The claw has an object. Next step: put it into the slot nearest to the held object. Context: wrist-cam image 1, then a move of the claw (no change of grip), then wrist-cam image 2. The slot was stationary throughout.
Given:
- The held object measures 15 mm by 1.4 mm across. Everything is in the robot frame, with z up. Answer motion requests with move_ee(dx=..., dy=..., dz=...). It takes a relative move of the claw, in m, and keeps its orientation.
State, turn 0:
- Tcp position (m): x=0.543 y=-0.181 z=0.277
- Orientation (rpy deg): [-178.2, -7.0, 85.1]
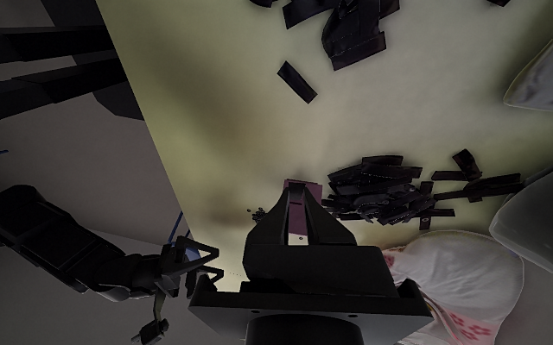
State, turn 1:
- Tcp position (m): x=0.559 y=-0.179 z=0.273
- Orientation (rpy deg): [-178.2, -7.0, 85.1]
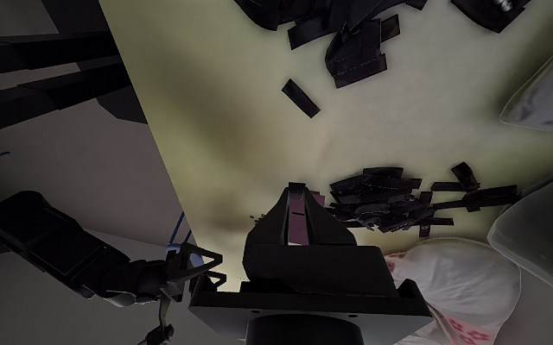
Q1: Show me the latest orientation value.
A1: [-178.2, -7.0, 85.1]
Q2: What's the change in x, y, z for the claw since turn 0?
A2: x=0.016 y=0.002 z=-0.004
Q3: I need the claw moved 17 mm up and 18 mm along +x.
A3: move_ee(dx=0.018, dy=0.000, dz=0.017)
